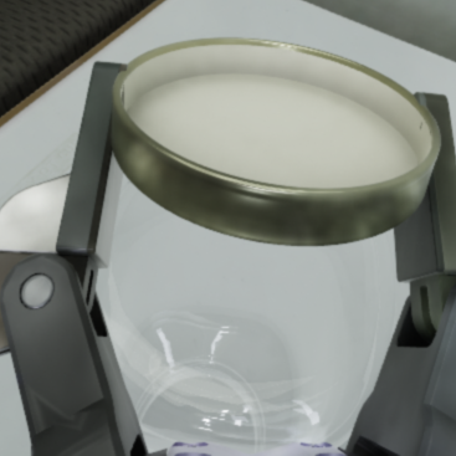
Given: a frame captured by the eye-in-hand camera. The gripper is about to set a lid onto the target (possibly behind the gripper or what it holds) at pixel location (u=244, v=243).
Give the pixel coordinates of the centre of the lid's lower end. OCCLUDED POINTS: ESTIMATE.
x=270, y=140

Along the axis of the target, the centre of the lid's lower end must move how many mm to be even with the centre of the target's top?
34.9 mm

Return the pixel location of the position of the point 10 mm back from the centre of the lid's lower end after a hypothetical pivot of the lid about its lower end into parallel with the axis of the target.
x=278, y=108

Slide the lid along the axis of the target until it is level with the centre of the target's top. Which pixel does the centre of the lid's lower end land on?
x=248, y=230

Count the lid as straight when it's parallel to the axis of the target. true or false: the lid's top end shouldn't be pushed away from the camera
true

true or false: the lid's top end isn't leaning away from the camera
false

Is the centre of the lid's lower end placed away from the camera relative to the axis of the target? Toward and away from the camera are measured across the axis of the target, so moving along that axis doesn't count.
Yes
